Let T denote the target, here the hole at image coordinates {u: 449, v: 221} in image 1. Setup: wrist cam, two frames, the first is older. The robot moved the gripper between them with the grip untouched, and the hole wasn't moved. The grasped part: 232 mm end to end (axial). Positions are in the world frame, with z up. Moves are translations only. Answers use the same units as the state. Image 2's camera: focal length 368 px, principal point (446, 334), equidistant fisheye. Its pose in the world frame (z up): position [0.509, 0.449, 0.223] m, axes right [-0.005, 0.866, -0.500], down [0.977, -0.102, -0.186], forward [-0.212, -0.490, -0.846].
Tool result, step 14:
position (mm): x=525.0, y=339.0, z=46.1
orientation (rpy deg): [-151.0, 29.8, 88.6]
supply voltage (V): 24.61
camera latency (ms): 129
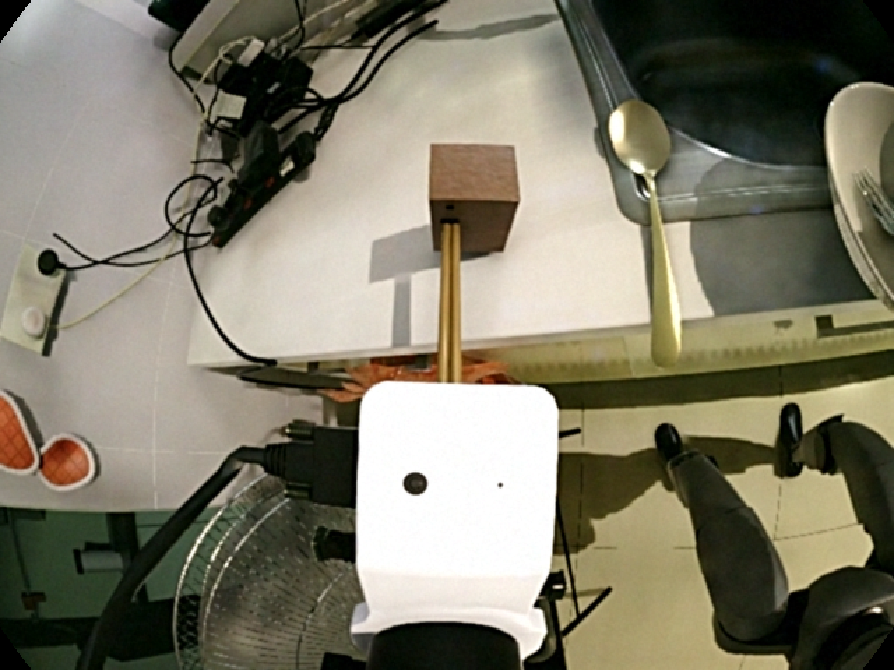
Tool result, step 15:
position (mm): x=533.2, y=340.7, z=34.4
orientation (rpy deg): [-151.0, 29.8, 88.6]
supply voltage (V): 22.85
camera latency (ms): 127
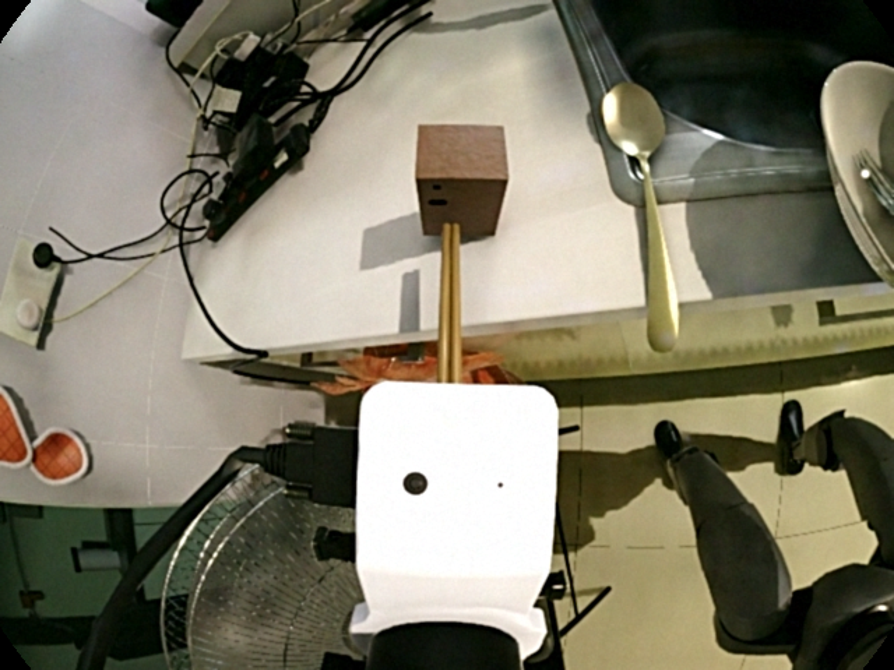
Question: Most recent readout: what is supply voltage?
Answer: 22.85 V
